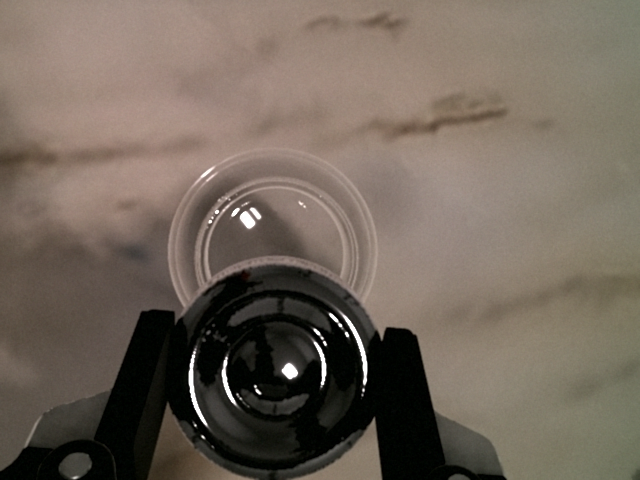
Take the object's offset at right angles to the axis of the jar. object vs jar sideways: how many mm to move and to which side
1.4 mm, right
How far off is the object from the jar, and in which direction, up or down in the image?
23.8 mm down
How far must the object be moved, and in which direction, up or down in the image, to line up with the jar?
23.8 mm up
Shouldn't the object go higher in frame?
Yes
